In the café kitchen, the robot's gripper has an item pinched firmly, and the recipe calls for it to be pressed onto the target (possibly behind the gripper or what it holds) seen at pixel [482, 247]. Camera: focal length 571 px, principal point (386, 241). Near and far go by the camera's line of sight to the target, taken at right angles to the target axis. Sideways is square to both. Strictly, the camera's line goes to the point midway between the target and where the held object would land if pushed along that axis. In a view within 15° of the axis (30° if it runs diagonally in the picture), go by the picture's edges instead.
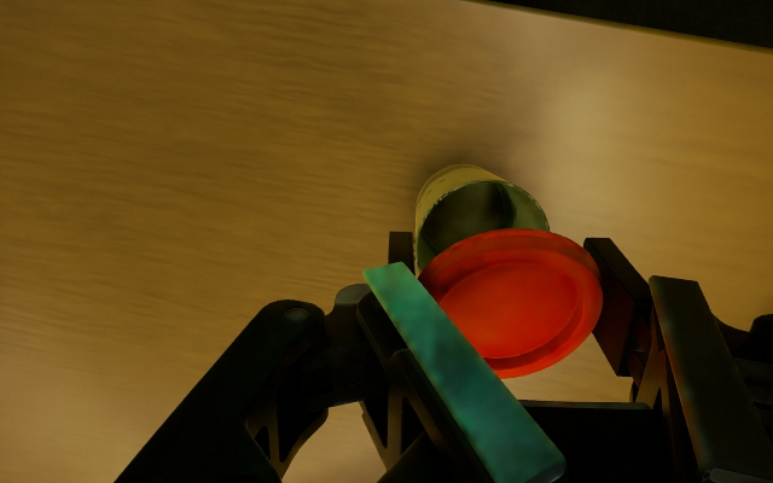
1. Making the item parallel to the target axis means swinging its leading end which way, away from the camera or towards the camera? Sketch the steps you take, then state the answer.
If it were straight, the item would be seen about 24° from end-on
It's seen about 45° from end-on
Its rear end leans 45 - 24 = 21° away from the camera, so its leading end points towards the camera
So: Away

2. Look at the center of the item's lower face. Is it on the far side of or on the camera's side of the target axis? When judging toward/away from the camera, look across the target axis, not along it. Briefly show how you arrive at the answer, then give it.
Leading end at (503, 301), target at (482, 247)
Gap along the axis ≈ 34.4 mm
Pushed straight on, it lands at (487, 261)
Its miss has a component of 15.4 px away from the camera
Scale that way ≈ 2.85 px/mm
Offset = 15.4 / 2.85 = 5.4 mm
So: Far side
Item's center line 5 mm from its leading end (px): (506, 314)
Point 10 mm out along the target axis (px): (485, 256)
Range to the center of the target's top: 19.2 cm
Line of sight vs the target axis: 18 degrees
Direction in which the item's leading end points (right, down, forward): [-0.01, -0.61, 0.79]
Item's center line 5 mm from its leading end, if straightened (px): (506, 308)
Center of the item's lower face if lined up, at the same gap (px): (496, 284)
